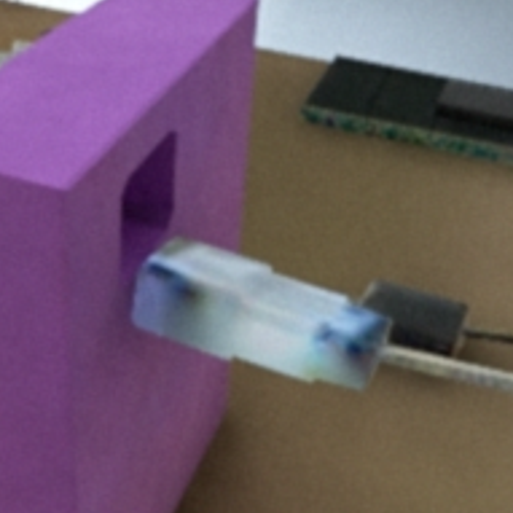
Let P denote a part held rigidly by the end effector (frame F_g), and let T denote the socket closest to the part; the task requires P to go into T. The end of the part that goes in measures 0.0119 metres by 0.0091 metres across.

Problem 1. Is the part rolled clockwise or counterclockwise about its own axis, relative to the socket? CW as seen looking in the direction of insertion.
clockwise

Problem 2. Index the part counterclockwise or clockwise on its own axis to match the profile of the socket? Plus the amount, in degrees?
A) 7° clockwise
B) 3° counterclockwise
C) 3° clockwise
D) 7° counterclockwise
D

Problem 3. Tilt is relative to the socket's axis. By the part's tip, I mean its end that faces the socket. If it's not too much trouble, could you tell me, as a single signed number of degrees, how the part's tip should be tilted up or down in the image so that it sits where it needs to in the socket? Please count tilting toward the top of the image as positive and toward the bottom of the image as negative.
-4°

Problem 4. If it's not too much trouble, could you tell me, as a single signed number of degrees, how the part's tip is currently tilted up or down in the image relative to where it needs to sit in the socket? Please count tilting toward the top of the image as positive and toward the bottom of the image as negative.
+4°

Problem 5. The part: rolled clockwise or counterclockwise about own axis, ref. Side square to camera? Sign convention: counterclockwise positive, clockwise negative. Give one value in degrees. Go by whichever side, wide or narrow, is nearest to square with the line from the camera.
31

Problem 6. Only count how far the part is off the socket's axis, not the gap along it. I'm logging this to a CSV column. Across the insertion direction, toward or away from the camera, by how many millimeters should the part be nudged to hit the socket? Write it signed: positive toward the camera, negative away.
4.3
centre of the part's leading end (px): [153, 278]
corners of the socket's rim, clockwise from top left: [177, 121], [172, 223], [119, 294], [120, 184]
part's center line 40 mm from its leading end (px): [468, 372]
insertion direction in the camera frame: [-0.96, -0.17, 0.21]
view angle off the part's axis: 71°
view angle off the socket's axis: 72°
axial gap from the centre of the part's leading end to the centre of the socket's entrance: 0.13 cm
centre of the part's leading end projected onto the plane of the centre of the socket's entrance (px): [143, 276]
